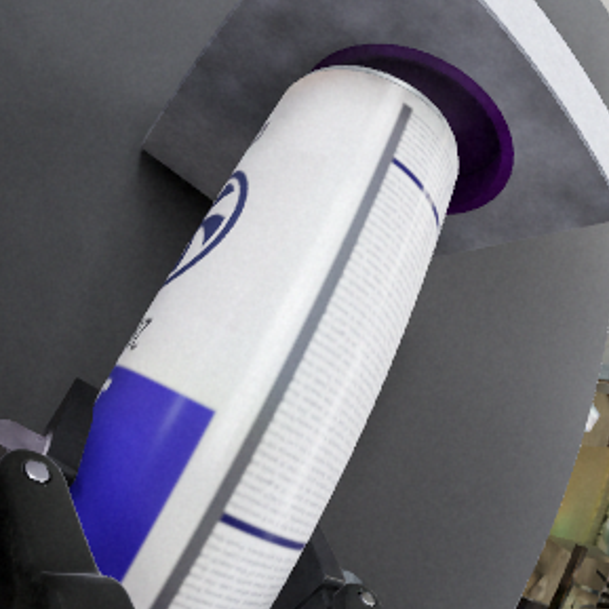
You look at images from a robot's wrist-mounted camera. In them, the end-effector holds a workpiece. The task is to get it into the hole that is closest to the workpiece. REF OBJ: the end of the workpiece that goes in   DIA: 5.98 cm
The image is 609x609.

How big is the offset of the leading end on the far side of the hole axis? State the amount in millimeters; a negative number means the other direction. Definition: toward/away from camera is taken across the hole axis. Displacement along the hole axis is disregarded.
3
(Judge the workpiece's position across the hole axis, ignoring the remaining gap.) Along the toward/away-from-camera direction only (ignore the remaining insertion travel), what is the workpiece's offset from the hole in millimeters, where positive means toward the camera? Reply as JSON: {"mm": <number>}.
{"mm": -3}
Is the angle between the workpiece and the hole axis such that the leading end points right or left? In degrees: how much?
1° left
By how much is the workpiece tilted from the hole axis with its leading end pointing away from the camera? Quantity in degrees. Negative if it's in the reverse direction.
0
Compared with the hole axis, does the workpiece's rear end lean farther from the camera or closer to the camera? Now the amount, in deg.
0°
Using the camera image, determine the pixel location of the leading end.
(369, 138)
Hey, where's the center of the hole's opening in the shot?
(402, 139)
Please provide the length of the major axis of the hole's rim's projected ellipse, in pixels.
201
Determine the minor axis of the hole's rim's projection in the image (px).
135
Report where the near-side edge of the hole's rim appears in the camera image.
(437, 69)
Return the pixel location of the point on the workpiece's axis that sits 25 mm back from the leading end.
(342, 195)
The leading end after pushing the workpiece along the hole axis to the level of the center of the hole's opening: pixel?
(372, 132)
